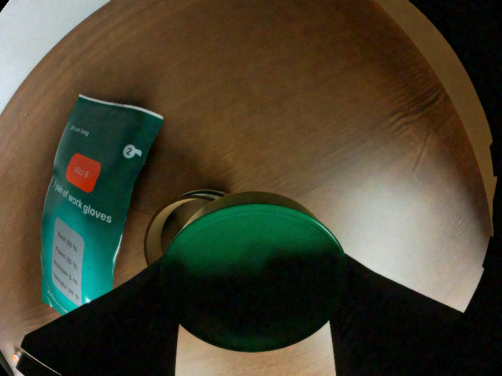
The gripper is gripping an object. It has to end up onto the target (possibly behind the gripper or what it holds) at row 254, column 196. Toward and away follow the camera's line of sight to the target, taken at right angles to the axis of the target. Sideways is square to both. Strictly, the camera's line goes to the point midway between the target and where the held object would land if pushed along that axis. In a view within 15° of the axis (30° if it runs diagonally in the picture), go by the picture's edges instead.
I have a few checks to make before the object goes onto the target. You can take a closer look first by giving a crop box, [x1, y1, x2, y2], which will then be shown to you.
[100, 66, 410, 376]
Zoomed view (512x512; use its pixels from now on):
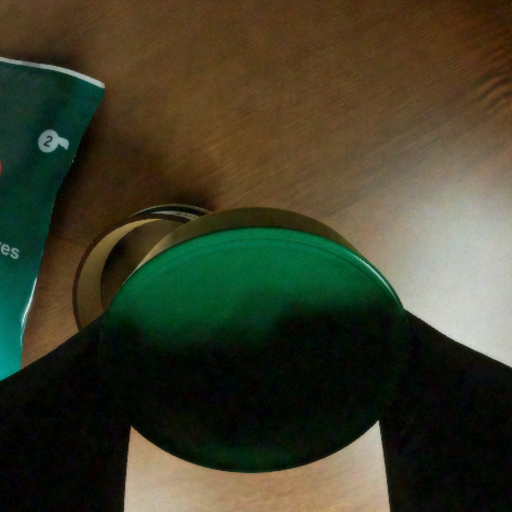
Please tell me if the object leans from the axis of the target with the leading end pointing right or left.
Left
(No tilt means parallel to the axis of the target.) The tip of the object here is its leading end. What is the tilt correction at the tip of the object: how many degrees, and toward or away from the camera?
12° away from the camera
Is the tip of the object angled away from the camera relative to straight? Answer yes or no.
no
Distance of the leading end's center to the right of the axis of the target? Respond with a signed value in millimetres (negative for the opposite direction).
26.4
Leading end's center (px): [253, 333]
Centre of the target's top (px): [158, 311]
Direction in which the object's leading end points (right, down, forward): [-0.02, -0.18, 0.98]
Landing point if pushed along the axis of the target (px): [252, 317]
